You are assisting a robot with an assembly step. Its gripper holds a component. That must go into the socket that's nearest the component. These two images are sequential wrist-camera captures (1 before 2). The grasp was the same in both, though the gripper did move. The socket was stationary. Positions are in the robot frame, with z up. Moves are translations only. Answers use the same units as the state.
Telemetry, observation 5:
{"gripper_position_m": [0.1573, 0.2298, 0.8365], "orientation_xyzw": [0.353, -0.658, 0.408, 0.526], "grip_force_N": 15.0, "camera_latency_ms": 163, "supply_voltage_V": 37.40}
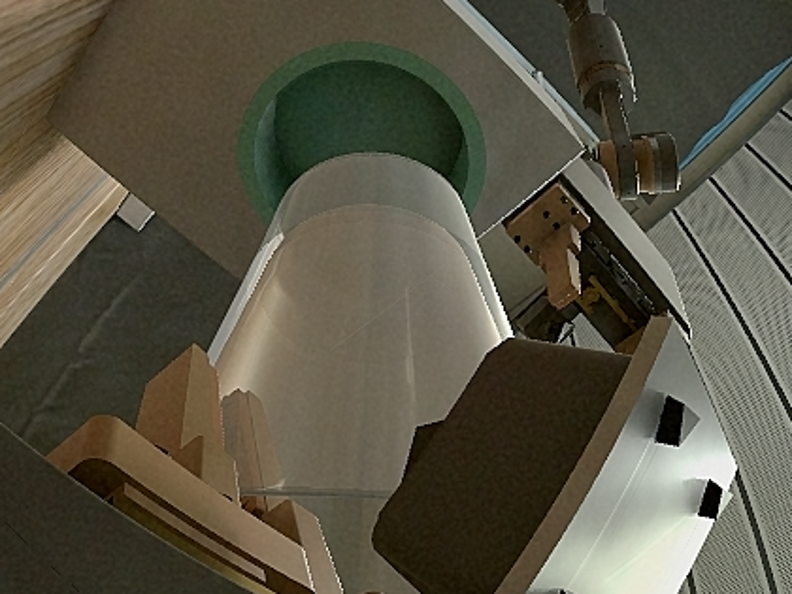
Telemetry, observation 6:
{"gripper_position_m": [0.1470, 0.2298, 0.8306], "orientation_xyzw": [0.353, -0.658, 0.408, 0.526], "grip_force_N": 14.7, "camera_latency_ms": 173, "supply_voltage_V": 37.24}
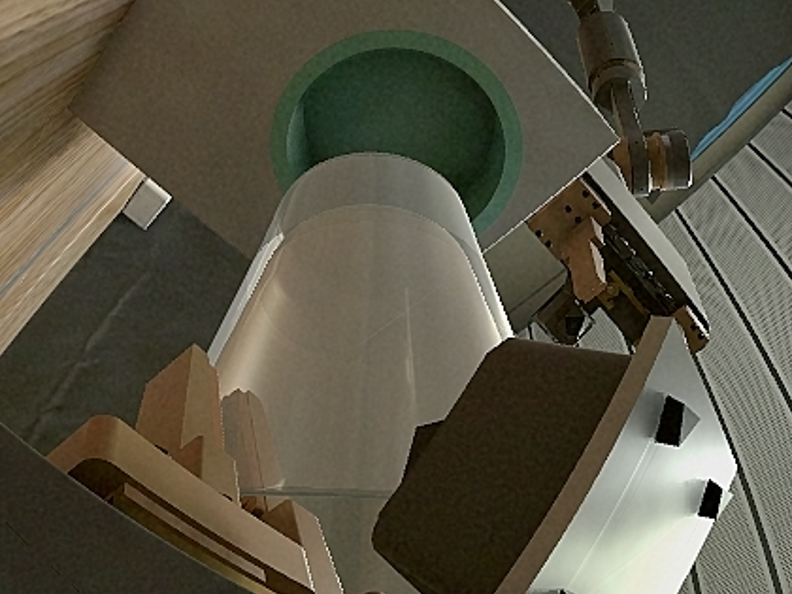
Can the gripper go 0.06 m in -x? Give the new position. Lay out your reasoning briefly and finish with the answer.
Now at [0.1470, 0.2298, 0.8306]
Move by [-0.0600, 0.0000, 0.0000]
x: 0.1470 - 0.0600 = 0.0870
y: 0.2298 + 0.0000 = 0.2298
z: 0.8306 + 0.0000 = 0.8306
Answer: [0.0870, 0.2298, 0.8306]
